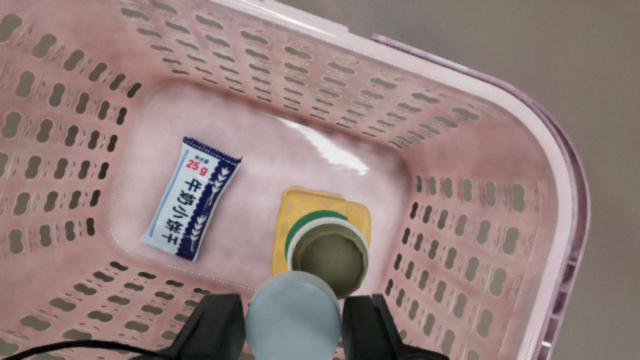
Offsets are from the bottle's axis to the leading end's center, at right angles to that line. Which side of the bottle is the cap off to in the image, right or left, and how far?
Left, 21.2 mm
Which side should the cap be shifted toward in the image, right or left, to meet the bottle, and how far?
Right, 21.2 mm
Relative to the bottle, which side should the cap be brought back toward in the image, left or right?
Right
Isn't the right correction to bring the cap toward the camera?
Yes
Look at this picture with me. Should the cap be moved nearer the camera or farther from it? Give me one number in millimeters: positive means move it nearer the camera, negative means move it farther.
+12.5 mm
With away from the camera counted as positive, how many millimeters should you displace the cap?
-12.5 mm
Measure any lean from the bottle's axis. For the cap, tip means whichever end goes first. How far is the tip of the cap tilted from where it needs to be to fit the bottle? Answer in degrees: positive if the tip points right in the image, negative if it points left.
+3°
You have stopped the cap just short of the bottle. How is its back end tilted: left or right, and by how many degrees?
Left, 3°
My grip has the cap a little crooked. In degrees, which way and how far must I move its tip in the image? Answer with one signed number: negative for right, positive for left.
3°
